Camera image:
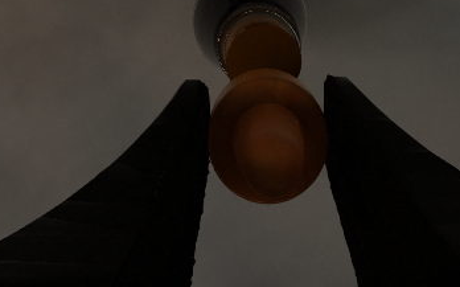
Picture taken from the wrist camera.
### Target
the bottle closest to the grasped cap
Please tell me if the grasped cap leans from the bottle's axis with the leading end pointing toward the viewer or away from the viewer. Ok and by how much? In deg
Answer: 15° away
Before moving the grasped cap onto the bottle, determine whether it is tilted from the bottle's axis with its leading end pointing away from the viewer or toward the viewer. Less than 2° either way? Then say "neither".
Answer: Away
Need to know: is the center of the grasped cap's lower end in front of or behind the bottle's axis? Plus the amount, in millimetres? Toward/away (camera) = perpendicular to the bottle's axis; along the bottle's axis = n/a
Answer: 11.0 mm behind
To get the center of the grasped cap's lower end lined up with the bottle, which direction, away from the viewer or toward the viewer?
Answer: Toward
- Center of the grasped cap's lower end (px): [265, 124]
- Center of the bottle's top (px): [264, 62]
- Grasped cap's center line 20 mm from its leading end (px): [268, 140]
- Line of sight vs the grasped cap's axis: 10°
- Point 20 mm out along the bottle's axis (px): [271, 82]
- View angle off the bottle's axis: 17°
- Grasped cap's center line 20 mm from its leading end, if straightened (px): [273, 160]
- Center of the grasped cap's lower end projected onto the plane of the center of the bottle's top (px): [259, 97]
